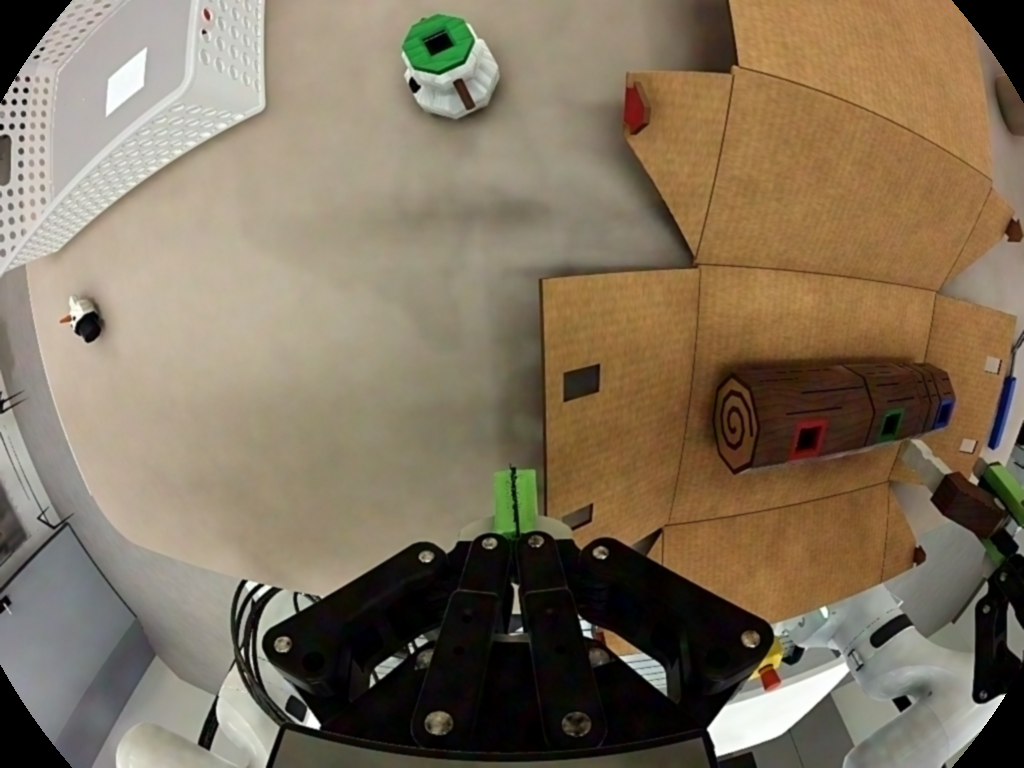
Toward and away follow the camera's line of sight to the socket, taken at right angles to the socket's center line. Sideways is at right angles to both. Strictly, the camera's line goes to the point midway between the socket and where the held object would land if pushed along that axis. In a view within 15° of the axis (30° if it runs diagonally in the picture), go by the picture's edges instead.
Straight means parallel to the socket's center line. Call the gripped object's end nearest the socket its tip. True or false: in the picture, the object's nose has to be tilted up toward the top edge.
False
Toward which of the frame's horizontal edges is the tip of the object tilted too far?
Toward the top edge
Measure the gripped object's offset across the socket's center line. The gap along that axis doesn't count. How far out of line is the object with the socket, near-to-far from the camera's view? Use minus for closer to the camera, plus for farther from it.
-3.0 mm
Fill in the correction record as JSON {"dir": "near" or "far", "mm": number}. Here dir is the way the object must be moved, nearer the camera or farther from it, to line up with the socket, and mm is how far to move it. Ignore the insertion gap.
{"dir": "far", "mm": 3.0}
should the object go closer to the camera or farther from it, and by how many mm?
farther from the camera, 3.0 mm
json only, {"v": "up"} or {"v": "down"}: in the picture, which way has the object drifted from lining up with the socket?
{"v": "down"}
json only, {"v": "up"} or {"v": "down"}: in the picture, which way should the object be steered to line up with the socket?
{"v": "up"}
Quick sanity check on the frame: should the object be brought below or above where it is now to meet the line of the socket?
Above
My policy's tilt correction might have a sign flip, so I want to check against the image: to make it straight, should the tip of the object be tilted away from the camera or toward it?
The tip should be tilted away from the camera.
